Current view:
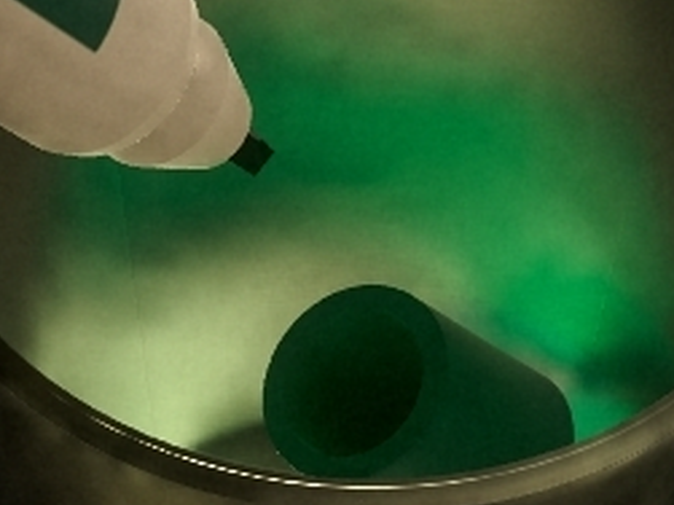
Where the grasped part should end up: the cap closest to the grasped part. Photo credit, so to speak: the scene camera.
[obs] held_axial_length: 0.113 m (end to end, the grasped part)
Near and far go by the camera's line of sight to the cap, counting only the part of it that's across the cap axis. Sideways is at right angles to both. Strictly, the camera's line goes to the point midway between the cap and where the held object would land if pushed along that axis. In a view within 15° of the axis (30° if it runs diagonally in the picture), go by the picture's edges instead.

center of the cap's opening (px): [352, 381]
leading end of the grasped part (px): [255, 152]
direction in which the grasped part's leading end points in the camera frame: [0.54, 0.32, 0.78]
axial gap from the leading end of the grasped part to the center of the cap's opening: 29.0 mm
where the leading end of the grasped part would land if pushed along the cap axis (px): [434, 286]
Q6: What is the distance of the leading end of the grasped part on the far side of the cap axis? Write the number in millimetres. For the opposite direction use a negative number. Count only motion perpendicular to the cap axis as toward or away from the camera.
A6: -1.0
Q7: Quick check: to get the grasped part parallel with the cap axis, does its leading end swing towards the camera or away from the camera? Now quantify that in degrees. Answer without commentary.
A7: 3.8 degrees away
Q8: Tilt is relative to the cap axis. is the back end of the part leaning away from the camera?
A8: yes
